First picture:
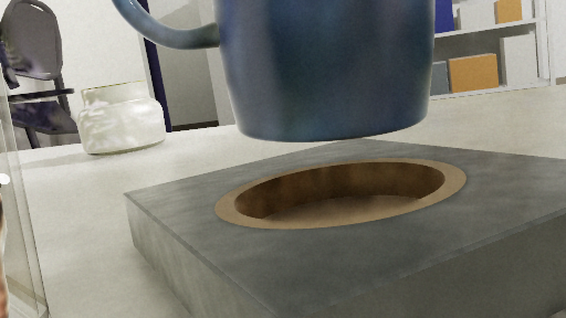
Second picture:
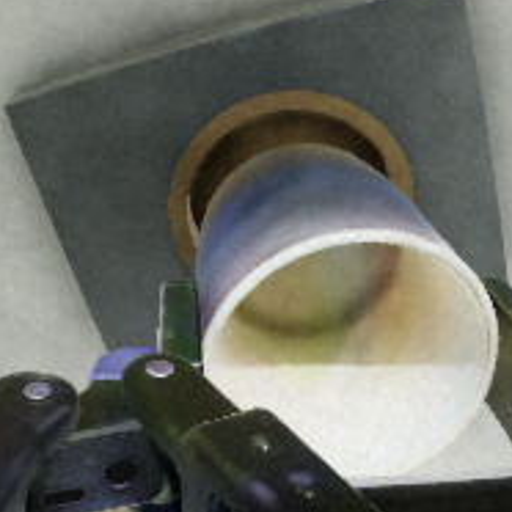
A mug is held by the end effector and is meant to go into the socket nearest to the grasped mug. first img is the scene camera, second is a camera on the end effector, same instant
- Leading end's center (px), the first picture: (330,122)
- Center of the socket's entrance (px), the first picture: (336,186)
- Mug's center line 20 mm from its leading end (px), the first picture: (325,52)
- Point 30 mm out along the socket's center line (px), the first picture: (322,85)
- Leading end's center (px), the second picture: (300,237)
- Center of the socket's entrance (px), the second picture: (292,210)
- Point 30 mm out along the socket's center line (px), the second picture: (302,259)
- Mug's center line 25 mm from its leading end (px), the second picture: (316,279)
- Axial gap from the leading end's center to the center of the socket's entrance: 19.2 mm
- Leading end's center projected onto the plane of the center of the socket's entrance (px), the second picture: (294,208)
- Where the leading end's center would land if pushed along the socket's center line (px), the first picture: (339,186)

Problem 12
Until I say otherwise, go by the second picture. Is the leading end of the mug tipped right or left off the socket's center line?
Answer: Left

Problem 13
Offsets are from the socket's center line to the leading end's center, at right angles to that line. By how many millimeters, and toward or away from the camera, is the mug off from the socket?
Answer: 0.8 mm toward the camera.

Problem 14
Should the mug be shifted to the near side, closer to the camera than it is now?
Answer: No

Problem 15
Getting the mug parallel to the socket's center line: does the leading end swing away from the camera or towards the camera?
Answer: Towards

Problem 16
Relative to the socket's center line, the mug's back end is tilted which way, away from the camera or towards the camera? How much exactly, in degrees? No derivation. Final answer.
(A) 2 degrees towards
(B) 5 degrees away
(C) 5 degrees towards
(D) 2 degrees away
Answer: A

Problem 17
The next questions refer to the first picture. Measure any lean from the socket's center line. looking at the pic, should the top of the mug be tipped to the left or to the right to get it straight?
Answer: left

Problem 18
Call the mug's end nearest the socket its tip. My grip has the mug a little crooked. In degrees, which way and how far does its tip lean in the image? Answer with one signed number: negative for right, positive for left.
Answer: 3°
